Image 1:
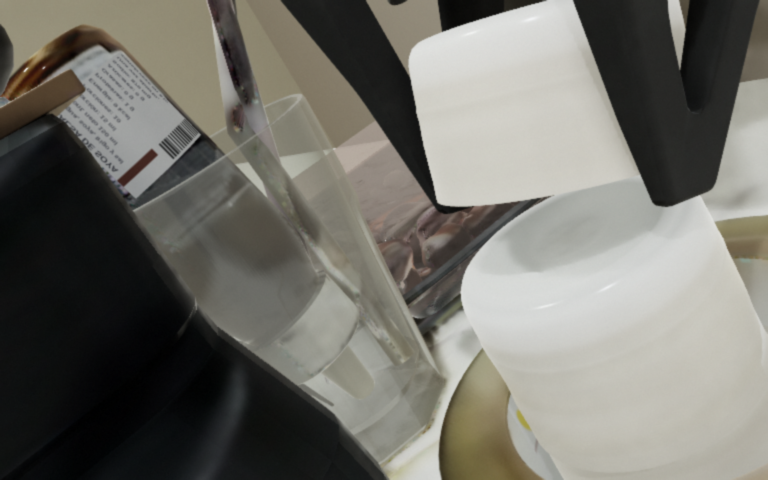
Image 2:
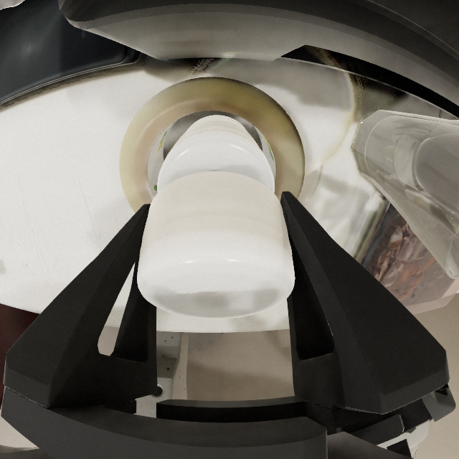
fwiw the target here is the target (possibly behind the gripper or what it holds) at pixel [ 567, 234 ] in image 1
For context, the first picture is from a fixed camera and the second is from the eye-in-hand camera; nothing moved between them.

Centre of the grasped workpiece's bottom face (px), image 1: (565, 170)
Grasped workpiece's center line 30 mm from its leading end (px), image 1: (535, 23)
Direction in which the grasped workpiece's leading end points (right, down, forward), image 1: [0.24, 0.96, 0.17]
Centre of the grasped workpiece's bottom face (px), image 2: (215, 224)
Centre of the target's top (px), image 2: (215, 196)
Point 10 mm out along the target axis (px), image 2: (215, 207)
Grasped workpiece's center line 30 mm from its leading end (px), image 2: (216, 295)
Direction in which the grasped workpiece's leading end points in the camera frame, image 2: [-0.04, -0.80, 0.60]
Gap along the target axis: 11.1 mm
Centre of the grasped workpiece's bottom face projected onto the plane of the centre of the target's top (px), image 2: (215, 210)
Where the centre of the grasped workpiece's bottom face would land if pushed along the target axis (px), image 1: (587, 215)
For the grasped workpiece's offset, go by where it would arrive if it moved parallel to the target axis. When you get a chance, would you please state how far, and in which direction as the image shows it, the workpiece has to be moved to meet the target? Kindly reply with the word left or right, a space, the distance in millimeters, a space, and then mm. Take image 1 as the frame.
left 5.3 mm
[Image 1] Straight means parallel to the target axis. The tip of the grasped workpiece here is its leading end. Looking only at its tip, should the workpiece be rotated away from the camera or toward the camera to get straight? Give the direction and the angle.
Away from the camera, 11.9°
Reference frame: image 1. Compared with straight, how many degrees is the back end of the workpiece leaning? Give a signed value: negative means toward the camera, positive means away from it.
+11.9°
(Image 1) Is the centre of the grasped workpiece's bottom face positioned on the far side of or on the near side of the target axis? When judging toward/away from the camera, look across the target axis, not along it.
Far side
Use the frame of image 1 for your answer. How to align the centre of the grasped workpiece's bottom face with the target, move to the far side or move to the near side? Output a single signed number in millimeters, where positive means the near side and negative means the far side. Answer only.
4.2
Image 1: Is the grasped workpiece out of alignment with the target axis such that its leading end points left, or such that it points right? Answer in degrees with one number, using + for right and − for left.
-14.7
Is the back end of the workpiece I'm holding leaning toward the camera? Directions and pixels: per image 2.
No.
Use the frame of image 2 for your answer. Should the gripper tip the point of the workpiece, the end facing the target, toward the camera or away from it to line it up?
Away from it
